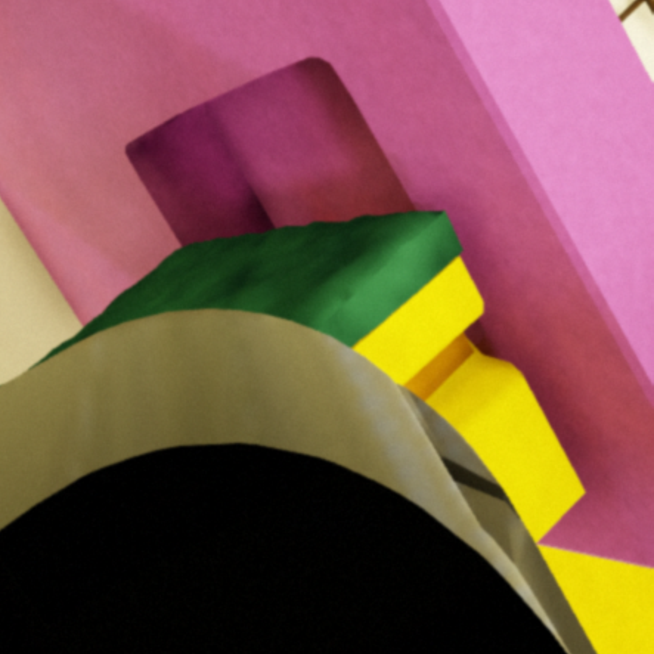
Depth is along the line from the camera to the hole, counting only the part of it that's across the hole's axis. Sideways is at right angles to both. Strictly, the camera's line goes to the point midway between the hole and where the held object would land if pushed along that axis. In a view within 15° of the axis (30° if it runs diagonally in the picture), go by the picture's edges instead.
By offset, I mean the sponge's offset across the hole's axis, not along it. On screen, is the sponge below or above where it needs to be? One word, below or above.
below
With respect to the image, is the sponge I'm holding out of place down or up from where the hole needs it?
down
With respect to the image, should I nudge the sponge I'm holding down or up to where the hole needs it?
up
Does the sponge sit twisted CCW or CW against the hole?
It sits twisted 2° CW.
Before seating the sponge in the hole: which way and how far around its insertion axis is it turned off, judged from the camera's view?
clockwise 2°
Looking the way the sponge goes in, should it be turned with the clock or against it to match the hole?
Against it
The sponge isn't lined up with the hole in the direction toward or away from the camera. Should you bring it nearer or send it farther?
Farther
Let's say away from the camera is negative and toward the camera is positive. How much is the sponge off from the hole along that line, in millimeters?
+4.0 mm
